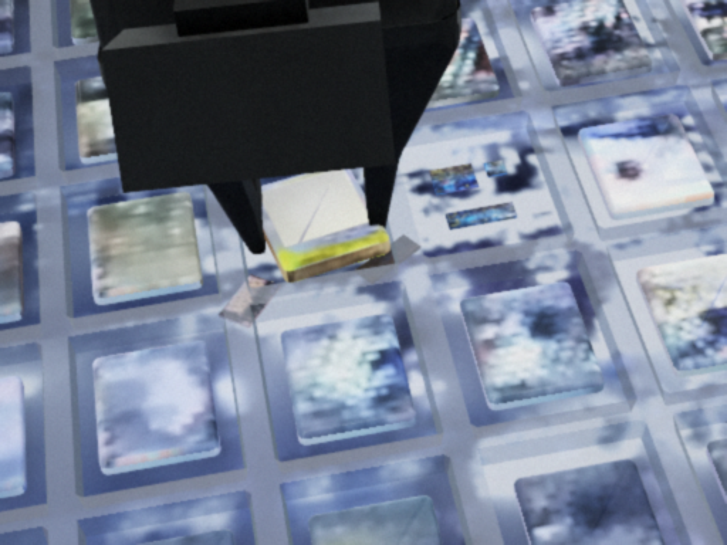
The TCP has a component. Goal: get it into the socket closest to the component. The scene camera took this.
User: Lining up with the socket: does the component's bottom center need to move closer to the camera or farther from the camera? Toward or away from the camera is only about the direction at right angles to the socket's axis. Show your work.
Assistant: Bottom at (318,229), socket at (309,209)
Gap along the axis ≈ 1.5 mm
Pushed straight in, it lands at (318,233)
Its miss has a component of 25.1 px closer to the camera
Scale that way ≈ 2.85 px/mm
Offset = 25.1 / 2.85 = 8.8 mm
Answer: Farther
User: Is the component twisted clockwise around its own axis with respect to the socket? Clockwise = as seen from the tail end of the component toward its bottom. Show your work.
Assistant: Across its bottom, its midline runs from (266,244) to (369,213)
Matched to the socket, that would run from (264,238) to (371,219)
So it's rolled about 11° counterclockwise
Answer: No
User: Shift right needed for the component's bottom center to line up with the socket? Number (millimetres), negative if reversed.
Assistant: -1.6
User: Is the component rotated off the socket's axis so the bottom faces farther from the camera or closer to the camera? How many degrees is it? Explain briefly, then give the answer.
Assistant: Bottom at (318,229)
10 mm back along its center line: (313,197)
If it were straight, that would be at (314,199)
The difference has a component of 1.7 px farther from the camera
At about 2.89 px/mm, that's 1.7 / 2.89 = 0.6 mm
Its tail end leans asin(0.6 / 10) = 3° that way, so its bottom points closer to the camera
Answer: 3° closer
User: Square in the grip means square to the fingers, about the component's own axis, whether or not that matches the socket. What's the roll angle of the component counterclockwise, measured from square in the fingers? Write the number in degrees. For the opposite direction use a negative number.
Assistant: 17
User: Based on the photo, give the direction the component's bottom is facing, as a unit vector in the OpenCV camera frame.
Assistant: [0.09, 0.73, 0.68]
